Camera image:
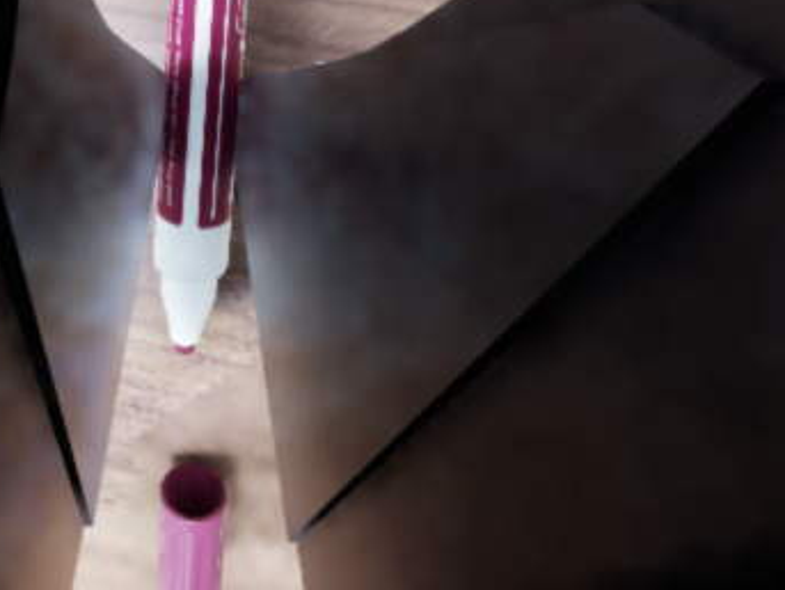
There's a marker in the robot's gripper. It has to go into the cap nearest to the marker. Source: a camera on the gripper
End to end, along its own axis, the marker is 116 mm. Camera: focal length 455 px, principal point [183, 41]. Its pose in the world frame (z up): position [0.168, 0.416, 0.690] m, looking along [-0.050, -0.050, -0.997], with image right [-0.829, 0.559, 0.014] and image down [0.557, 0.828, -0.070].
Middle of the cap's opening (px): [193, 489]
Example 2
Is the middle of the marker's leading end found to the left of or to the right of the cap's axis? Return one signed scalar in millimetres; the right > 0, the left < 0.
-4.2
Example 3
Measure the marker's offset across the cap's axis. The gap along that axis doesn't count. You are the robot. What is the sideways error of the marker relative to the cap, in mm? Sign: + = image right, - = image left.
-4.2 mm
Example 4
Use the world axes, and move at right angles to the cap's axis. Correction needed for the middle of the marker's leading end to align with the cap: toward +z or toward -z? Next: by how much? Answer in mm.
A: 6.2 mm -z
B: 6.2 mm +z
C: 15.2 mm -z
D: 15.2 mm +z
A
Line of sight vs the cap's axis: 50°
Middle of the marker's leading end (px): [184, 352]
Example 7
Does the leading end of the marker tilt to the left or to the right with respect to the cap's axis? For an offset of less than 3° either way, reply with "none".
none
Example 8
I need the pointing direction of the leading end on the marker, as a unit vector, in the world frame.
[0.59, 0.78, -0.20]
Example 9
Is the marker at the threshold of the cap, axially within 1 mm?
No
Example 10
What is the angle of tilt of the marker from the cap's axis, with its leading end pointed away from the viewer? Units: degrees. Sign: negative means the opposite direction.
12
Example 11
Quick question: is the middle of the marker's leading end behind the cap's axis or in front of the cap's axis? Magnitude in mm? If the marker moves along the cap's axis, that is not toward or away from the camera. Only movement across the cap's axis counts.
6.5 mm in front
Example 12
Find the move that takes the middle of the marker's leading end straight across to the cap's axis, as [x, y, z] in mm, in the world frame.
[-3.6, 2.8, -6.2]
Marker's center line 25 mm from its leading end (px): [190, 256]
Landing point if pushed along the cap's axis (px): [175, 512]
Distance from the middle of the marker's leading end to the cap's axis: 7.8 mm
